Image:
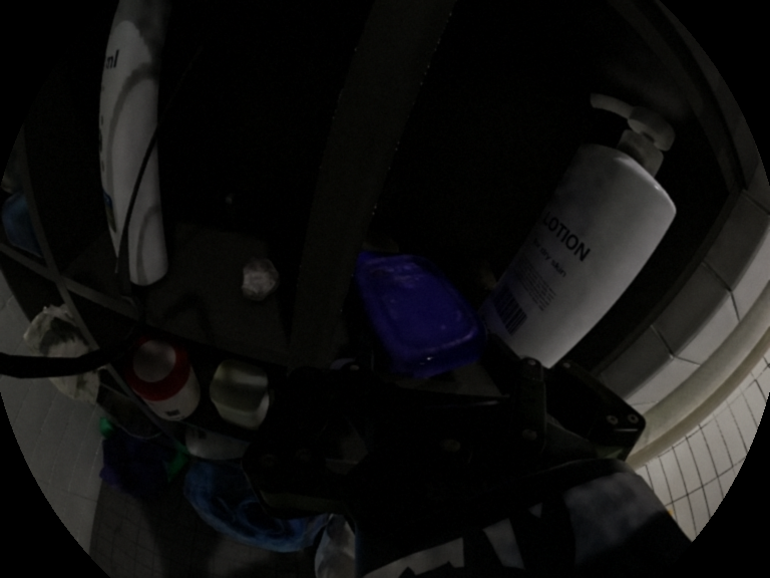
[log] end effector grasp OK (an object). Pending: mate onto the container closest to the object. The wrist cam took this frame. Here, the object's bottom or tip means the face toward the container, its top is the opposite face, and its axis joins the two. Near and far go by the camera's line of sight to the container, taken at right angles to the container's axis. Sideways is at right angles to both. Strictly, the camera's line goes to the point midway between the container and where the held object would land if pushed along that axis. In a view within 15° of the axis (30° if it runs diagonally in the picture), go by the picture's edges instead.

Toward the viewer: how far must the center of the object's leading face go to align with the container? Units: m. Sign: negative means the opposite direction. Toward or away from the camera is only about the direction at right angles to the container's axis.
-0.0315
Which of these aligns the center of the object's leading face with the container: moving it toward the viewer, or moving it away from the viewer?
away
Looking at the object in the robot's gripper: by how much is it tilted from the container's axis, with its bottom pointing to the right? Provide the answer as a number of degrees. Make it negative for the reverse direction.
+16
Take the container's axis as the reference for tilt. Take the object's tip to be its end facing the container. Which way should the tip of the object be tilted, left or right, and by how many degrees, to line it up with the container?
Left, 16 degrees
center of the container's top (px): [407, 293]
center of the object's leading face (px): [412, 307]
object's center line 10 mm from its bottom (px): [413, 295]
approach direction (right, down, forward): [-0.31, 0.72, 0.61]
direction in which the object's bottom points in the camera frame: [-0.03, 0.79, 0.61]
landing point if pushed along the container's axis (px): [404, 321]
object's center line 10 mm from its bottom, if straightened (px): [417, 296]
